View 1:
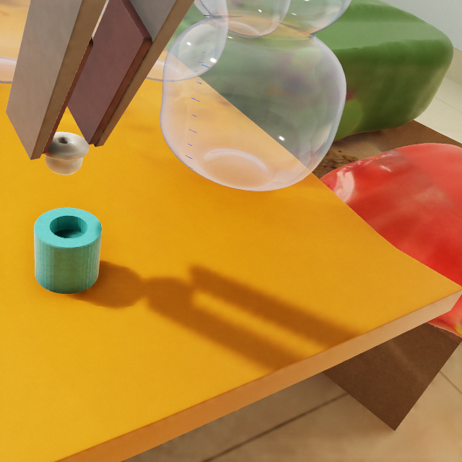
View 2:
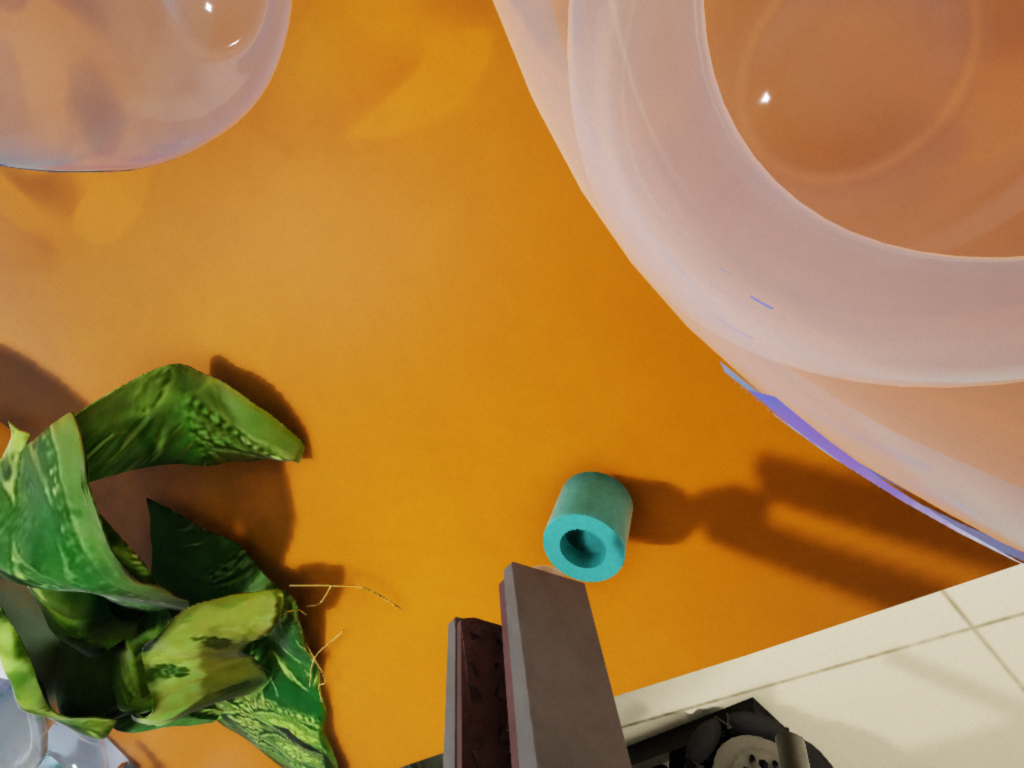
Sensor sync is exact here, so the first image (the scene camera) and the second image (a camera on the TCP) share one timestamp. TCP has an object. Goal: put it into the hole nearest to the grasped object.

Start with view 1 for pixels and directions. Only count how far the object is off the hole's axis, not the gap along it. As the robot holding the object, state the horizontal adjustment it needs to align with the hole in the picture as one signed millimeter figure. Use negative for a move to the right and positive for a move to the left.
-2.4 mm

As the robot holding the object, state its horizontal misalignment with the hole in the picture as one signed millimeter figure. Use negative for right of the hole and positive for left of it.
+2.4 mm

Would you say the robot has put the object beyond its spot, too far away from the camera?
Yes
